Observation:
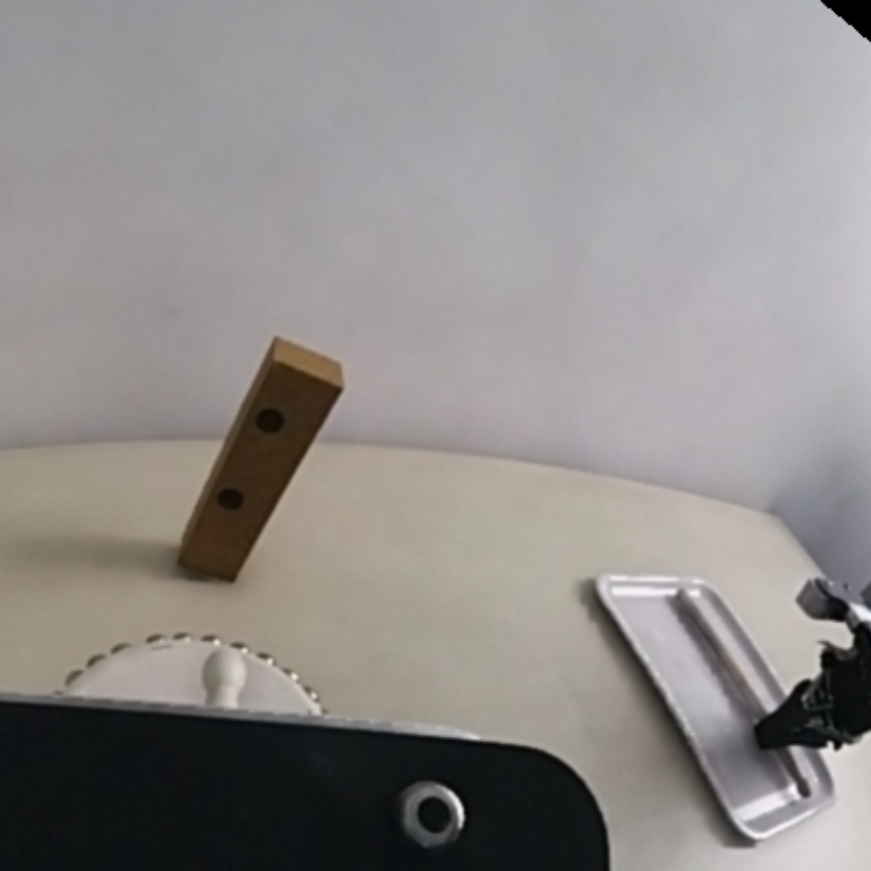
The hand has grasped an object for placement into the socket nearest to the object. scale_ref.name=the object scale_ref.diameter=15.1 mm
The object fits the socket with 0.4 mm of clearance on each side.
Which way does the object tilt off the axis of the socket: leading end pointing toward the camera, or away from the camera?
Toward
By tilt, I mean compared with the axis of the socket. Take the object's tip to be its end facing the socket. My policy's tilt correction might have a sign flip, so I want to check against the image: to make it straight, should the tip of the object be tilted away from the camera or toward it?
The tip should be tilted away from the camera.
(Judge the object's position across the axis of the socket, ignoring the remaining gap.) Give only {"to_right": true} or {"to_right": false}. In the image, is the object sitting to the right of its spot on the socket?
{"to_right": false}
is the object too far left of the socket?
yes
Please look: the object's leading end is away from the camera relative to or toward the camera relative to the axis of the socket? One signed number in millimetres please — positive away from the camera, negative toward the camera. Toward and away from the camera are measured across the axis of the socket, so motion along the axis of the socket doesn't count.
-6.1
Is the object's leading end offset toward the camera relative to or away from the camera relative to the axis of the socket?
Toward
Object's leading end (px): (225, 650)
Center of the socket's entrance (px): (269, 421)
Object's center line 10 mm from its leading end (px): (223, 676)
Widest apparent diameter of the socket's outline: 29 px
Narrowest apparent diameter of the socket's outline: 24 px
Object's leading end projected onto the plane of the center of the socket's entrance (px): (252, 410)
